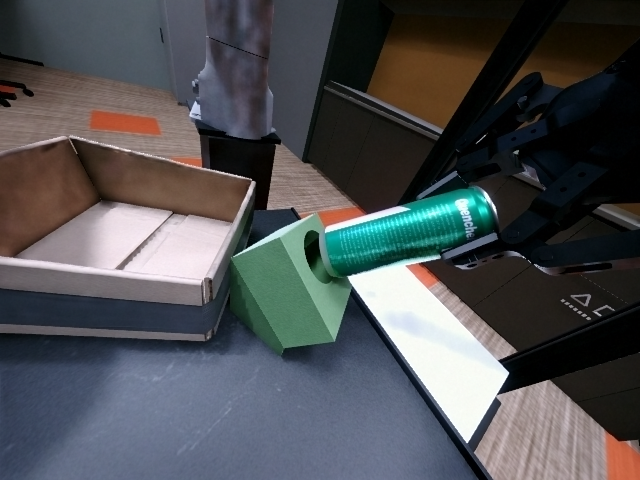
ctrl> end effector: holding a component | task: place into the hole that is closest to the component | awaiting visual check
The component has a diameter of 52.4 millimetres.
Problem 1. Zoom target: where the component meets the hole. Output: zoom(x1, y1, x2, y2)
zoom(220, 110, 540, 430)
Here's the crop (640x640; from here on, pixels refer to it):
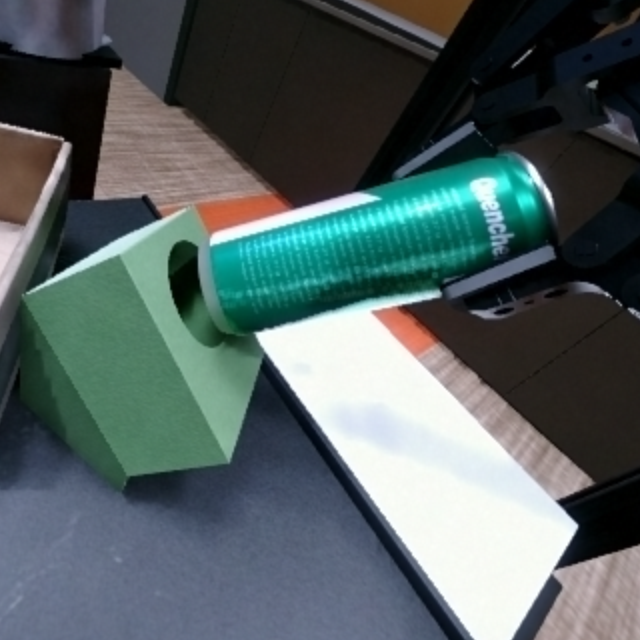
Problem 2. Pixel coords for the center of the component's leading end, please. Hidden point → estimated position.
(214, 286)
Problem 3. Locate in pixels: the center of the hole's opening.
(200, 292)
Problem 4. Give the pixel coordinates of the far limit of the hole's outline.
(221, 285)
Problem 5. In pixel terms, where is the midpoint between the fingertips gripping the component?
(433, 236)
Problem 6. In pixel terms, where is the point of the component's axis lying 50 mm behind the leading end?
(315, 262)
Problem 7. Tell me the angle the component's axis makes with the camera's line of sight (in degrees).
74°
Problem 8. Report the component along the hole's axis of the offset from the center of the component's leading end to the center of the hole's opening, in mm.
8.5 mm
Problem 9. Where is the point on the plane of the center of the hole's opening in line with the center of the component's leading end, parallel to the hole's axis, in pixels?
(200, 291)
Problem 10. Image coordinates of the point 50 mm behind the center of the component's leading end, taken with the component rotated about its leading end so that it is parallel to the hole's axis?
(311, 253)
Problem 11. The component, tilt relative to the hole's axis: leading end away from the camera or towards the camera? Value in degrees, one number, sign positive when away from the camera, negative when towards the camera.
-8
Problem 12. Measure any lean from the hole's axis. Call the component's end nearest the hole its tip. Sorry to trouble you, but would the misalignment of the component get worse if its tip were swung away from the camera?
No
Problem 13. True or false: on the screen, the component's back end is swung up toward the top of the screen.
False
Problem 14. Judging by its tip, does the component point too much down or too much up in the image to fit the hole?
up
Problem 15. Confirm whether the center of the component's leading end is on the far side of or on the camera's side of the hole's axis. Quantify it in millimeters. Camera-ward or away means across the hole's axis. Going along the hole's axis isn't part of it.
Hard to tell from this view: somewhere between 2.0 mm to the camera's side and 8.0 mm to the far side. I'd look again from closer, or from another side.
